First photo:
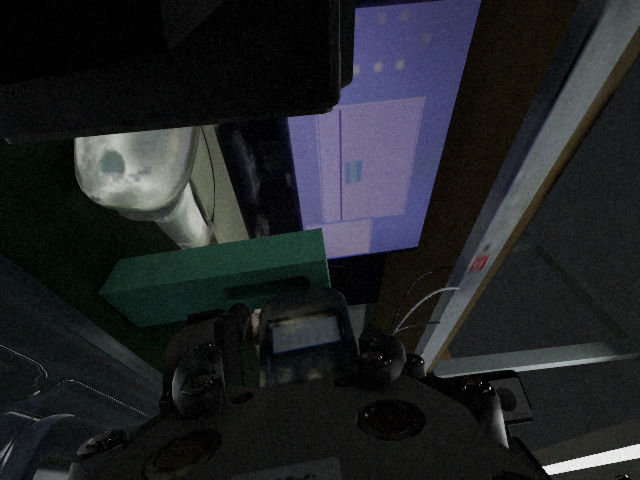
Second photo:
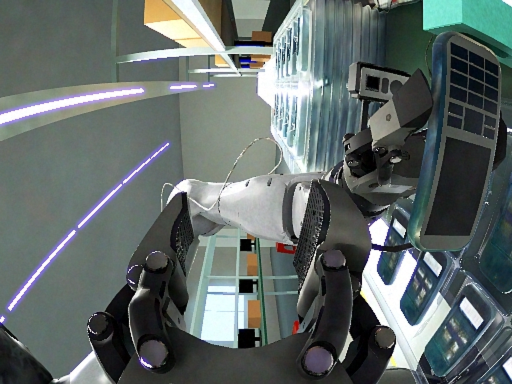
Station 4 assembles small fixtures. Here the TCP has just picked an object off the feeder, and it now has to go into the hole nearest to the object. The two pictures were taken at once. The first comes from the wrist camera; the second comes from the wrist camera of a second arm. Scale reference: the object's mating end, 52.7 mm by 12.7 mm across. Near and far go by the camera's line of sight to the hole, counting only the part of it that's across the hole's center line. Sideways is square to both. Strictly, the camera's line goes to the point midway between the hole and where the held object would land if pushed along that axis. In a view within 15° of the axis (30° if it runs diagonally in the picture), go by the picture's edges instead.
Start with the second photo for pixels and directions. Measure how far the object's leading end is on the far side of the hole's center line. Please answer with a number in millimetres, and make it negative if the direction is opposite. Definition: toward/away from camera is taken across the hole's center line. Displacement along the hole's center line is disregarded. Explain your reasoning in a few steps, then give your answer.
The second photo: leading end at (469, 41), hole at (486, 46)
The first photo: leading end at (301, 293), hole at (266, 289)
Let g be the gap along the axis, d the offset away from the second photo's camera, and s the offset to the right in the second photo
s ≈ -11.4 mm
In the second photo it looks -1.1 mm out along the axis: 0.97 g + 0.24 d + 0.01 s = -1.1
In the first photo it looks 21.8 mm across the axis (right is positive): -0.89 d - 0.47 s = 21.8
Solving: g = 3.6 mm, d = -18.5 mm
Final answer: -18.5

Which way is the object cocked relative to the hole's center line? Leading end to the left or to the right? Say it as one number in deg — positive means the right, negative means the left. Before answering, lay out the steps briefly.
Leading end at (469, 41)
50 mm back along its center line: (466, 122)
If it were straight, that would be at (461, 121)
The difference has a component of 5.5 px to the right
At about 1.58 px/mm, that's 5.5 / 1.58 = 3.5 mm
Its rear end leans asin(3.5 / 50) = 4° that way, so its leading end points to the left
Final answer: -4

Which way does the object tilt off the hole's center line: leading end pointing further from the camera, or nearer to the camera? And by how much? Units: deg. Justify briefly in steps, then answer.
If it were straight, the object would be seen about 76° from end-on
It's seen about 68° from end-on
Its rear end leans 76 - 68 = 8° nearer to the camera, so its leading end points further from the camera
Final answer: 8 deg further

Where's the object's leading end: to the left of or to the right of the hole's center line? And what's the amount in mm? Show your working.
Leading end at (469, 41), hole at (486, 46)
Gap along the axis ≈ 3.5 mm
Pushed straight in, it lands at (469, 35)
Its miss has a component of 17.2 px to the left
Scale that way ≈ 1.5 px/mm
Offset = 17.2 / 1.5 = 11.5 mm
Final answer: 11.5 mm left

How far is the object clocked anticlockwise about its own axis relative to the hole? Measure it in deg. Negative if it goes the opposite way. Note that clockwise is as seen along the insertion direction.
0
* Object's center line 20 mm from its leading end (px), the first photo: (304, 324)
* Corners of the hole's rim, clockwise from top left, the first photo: (218, 288), (308, 275), (311, 290), (227, 303)
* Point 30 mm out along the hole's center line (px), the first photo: (263, 333)
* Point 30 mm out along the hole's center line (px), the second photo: (482, 90)
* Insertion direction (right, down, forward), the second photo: [0.02, -0.90, -0.43]
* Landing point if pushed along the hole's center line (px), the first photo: (301, 289)

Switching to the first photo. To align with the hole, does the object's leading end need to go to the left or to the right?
Left

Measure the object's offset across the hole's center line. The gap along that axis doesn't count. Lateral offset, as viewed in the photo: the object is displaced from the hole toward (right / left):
Right
